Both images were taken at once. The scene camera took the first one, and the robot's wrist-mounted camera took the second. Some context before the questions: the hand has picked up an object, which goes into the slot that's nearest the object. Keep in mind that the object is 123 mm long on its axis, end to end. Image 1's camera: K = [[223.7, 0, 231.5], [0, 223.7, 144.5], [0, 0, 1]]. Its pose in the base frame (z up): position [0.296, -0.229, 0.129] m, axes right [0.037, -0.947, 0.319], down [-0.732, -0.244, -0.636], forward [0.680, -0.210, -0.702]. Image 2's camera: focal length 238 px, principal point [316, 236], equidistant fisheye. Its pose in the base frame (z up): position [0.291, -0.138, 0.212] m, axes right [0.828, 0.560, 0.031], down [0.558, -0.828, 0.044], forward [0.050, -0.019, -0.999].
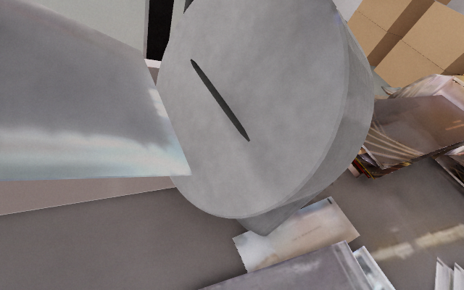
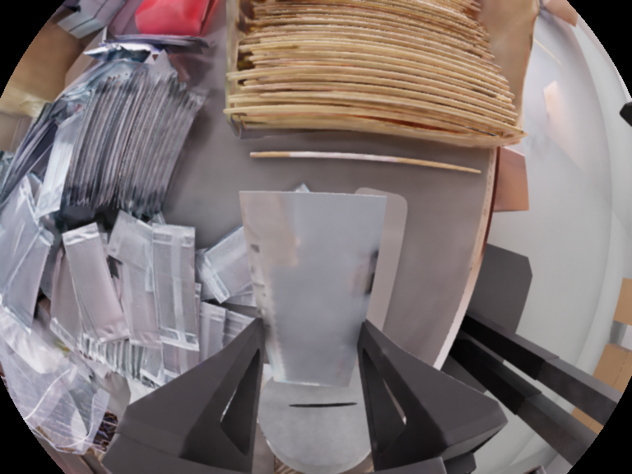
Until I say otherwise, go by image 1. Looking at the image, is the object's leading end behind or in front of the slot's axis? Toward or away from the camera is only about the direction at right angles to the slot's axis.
In front

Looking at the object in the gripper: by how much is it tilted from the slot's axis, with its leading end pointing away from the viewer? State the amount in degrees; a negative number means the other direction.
4

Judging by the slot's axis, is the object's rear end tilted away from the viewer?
No
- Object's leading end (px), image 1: [162, 104]
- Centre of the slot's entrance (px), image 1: [216, 95]
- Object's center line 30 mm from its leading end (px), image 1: [26, 65]
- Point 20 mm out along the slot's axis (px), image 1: [172, 83]
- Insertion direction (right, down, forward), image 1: [0.65, 0.02, 0.76]
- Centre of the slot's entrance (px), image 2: [323, 405]
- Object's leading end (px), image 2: [311, 384]
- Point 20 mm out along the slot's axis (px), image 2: [324, 392]
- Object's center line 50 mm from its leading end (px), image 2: [311, 340]
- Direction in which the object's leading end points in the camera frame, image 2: [-0.01, 0.88, 0.47]
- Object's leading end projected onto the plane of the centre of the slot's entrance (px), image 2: [311, 402]
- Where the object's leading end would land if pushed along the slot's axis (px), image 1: [223, 114]
